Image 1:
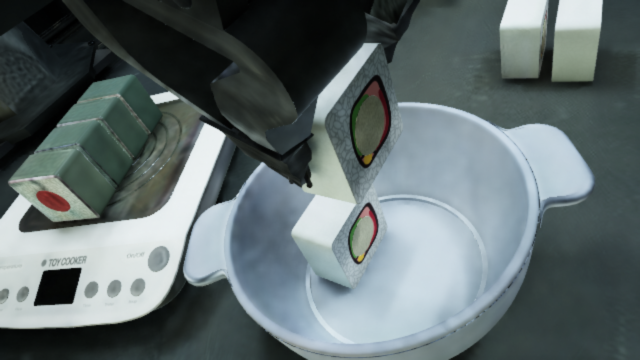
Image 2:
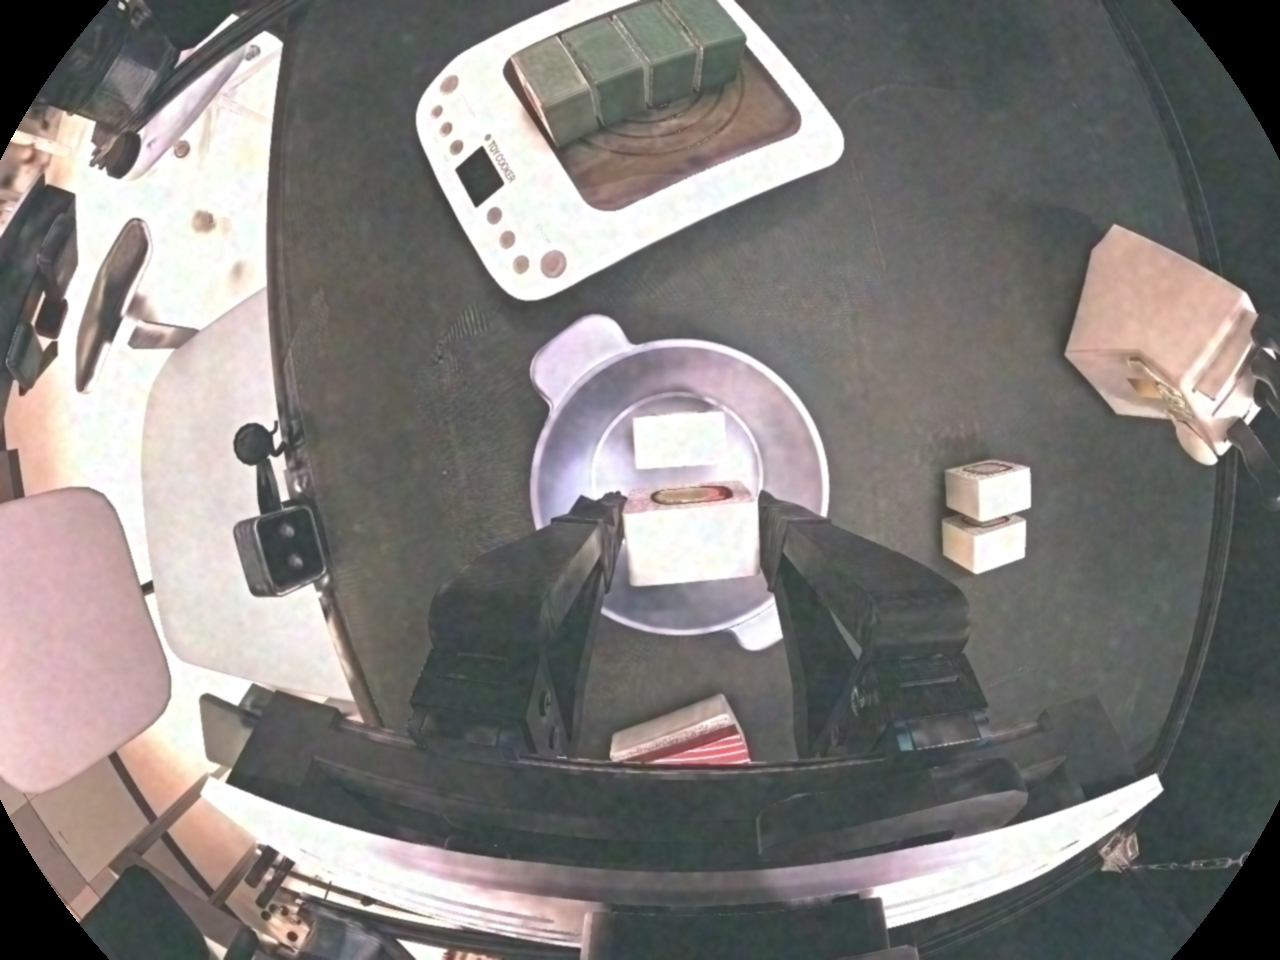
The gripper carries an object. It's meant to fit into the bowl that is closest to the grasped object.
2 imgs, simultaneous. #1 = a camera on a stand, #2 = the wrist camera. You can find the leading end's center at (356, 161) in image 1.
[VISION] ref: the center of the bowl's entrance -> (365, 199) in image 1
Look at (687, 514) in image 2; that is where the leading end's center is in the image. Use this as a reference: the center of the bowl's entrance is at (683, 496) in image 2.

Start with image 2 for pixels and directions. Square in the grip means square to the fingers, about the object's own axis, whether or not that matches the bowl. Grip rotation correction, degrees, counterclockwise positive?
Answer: -6°

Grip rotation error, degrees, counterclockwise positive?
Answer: +6°

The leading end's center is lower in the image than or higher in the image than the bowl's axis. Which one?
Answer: lower
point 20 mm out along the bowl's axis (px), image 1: (351, 163)
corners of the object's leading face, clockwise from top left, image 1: (353, 123), (404, 129), (359, 207), (305, 194)
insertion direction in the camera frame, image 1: [0.31, 0.67, 0.68]
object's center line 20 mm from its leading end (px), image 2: (691, 529)
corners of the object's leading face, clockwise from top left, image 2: (630, 488), (739, 479), (742, 539), (636, 548)
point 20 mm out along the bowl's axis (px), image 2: (686, 507)
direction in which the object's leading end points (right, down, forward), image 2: [0.03, -0.16, 0.99]
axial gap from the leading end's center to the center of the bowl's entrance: 0.0214 m
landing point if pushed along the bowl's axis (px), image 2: (684, 501)
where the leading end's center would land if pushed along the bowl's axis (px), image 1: (370, 200)

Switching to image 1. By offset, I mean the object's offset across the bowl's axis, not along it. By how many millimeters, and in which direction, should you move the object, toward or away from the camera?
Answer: 1.4 mm away from the camera
